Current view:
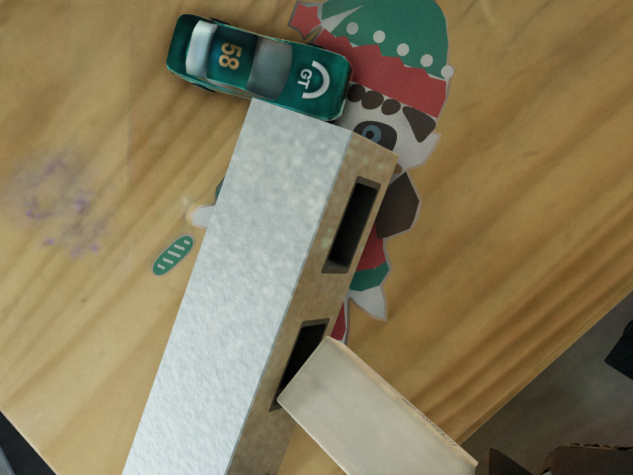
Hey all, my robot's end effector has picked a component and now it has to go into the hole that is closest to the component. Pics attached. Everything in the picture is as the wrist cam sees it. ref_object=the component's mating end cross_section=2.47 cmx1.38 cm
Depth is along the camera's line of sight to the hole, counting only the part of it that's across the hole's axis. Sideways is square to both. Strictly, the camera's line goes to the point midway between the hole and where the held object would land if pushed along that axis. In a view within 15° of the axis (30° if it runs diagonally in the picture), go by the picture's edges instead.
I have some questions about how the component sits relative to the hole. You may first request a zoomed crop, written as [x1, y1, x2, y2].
[220, 235, 460, 475]
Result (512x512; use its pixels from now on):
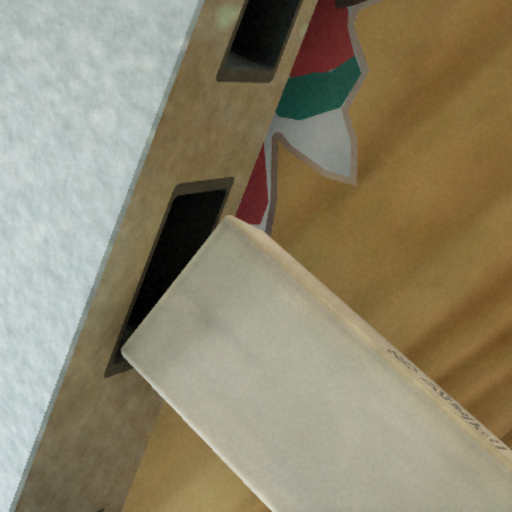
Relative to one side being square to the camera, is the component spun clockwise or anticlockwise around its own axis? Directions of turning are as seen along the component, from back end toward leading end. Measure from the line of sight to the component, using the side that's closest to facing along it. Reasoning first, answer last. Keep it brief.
Across its leading end, its midline runs from [138, 355] to [245, 220]
Square to the camera, that would run from [132, 353] to [249, 224]
So it's rolled about 10° anticlockwise
Answer: Anticlockwise
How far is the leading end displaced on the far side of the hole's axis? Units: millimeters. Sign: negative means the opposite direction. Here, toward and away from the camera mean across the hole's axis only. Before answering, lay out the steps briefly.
Leading end at [191, 288], hole at [171, 274]
Gap along the axis ≈ 5.1 mm
Pushed straight in, it lands at [163, 271]
Its miss has a component of 7.7 px nearer to the camera
Scale that way ≈ 2.79 px/mm
Offset = 7.7 / 2.79 = 2.8 mm
Answer: -2.8
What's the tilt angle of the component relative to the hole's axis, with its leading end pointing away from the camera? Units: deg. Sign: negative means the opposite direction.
1
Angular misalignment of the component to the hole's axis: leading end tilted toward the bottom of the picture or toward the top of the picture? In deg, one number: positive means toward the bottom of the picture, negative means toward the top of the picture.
-12
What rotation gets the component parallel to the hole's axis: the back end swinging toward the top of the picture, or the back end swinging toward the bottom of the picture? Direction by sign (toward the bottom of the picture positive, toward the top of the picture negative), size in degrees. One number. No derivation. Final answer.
-12
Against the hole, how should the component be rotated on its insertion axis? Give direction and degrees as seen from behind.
Anticlockwise 16°
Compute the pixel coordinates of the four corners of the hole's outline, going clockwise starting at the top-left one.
[175, 195], [228, 188], [167, 346], [111, 365]
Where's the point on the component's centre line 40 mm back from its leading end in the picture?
[402, 489]
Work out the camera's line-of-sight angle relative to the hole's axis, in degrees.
66°
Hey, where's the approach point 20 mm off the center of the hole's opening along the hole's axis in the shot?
[284, 341]
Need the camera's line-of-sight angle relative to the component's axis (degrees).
66°
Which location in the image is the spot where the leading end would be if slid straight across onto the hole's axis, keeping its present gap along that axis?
[198, 290]
